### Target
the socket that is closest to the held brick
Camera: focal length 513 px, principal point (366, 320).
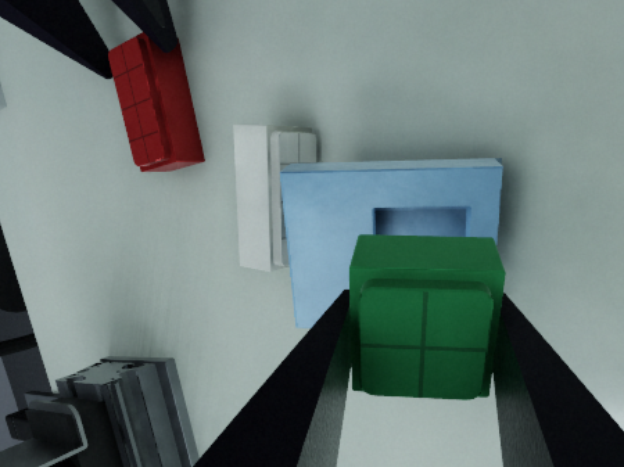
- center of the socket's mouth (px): (420, 254)
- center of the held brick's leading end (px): (422, 296)
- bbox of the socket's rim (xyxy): [372, 206, 471, 298]
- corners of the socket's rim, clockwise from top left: (372, 207), (471, 206), (466, 298), (374, 298)
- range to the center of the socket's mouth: 19.1 cm
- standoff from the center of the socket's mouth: 63 mm
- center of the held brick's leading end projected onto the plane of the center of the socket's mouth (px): (418, 229)
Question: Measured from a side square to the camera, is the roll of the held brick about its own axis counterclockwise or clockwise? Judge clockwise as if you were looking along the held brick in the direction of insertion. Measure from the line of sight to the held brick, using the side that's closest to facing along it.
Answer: clockwise
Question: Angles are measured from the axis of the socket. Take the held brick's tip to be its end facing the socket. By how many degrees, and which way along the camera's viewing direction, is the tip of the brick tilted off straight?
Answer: 3.8° toward the camera
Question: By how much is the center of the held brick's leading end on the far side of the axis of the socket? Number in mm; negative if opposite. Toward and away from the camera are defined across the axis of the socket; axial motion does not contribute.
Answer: -10
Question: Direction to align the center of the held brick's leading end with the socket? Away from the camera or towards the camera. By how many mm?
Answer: away, 10 mm
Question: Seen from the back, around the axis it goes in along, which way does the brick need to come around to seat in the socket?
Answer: Counterclockwise
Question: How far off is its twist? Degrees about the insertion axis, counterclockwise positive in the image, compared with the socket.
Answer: -1.9
